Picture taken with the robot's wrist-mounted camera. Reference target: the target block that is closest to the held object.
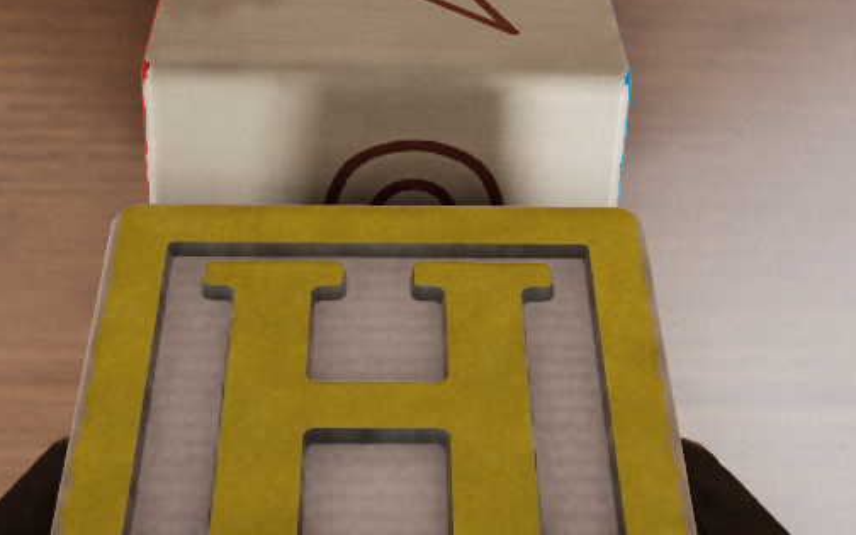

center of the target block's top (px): [382, 272]
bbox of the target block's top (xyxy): [135, 64, 637, 453]
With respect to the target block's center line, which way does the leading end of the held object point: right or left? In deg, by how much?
right, 1°
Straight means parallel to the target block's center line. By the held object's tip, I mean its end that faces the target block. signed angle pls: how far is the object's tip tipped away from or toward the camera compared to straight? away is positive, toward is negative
-9°
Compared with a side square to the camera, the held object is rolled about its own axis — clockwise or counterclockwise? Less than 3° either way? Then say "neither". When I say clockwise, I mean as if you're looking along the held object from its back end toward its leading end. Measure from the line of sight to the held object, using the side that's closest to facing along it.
neither
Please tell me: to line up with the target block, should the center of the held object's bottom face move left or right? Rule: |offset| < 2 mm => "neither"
neither
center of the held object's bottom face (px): [377, 381]
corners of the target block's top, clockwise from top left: [135, 64], [637, 74], [596, 453], [154, 448]
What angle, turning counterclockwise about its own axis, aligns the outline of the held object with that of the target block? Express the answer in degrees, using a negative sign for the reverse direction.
-1
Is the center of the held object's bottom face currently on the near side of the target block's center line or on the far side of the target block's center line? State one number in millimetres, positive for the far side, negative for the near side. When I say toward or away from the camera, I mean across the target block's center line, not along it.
+3
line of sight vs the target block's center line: 37°
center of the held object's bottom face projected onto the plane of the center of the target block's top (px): [377, 308]
